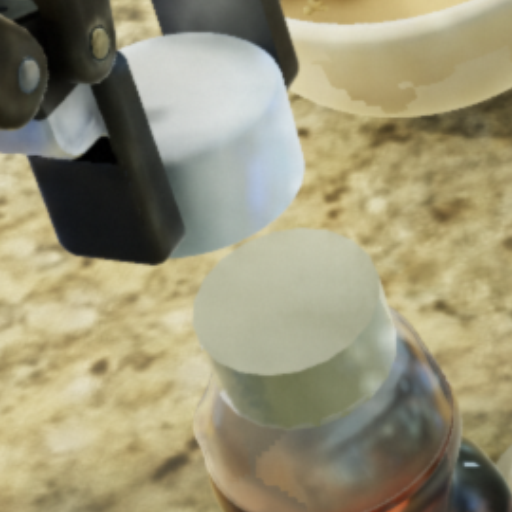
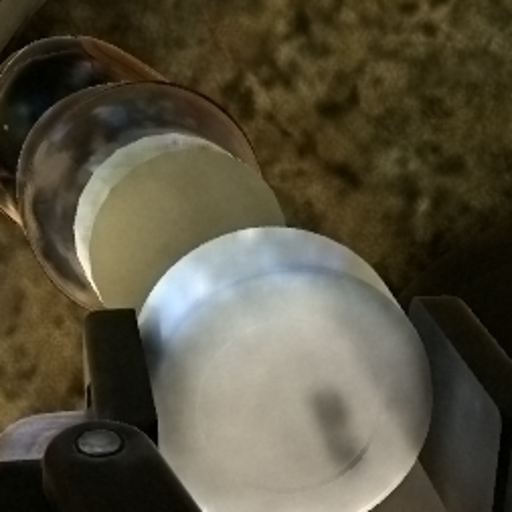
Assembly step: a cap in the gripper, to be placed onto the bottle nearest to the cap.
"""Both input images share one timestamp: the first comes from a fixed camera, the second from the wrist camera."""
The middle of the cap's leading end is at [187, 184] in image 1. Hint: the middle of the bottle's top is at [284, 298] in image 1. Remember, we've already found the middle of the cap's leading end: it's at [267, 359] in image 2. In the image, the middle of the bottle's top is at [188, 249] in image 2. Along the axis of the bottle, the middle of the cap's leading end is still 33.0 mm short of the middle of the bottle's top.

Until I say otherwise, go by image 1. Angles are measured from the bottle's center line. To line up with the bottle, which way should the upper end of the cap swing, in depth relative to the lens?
Toward the lens

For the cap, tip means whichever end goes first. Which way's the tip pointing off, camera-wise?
Toward the camera.
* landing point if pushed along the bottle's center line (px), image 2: [209, 295]
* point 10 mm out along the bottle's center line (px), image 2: [203, 264]

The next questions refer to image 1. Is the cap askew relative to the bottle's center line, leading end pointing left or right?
left

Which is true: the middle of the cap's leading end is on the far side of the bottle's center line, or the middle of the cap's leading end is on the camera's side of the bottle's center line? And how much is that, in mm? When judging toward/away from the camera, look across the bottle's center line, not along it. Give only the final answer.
far side, 3 mm

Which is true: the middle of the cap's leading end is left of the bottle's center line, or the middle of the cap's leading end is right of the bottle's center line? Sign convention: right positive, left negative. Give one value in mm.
-9

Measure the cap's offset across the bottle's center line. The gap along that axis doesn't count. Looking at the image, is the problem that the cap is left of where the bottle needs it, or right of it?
It's left of it.
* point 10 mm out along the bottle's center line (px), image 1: [272, 263]
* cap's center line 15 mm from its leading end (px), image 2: [284, 396]
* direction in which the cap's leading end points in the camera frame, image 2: [-0.02, -0.24, 0.97]
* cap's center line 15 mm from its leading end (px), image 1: [171, 114]
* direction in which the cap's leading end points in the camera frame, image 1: [0.20, 0.75, 0.63]
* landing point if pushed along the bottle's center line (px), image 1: [234, 306]

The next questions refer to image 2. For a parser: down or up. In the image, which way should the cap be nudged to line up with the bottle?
up

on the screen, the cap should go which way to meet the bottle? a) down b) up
b
